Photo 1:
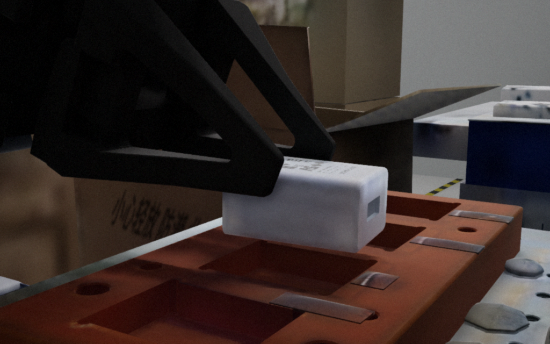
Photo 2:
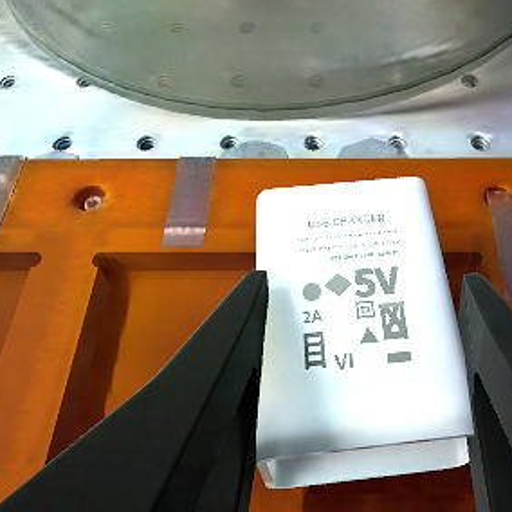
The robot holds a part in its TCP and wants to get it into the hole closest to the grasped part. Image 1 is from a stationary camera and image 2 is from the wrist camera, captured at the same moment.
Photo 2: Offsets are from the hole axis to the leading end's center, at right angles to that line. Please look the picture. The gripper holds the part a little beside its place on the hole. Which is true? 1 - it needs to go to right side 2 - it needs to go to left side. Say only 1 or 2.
1
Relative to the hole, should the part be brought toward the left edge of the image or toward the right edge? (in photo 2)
It should be brought toward the right edge.
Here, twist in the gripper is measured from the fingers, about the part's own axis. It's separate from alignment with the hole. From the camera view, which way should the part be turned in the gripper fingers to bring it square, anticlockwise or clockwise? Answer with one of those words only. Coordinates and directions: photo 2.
clockwise
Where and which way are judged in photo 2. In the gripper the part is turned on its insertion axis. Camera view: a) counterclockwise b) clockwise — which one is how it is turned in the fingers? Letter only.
a
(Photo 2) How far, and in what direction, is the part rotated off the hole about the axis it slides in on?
6.0 degrees counterclockwise
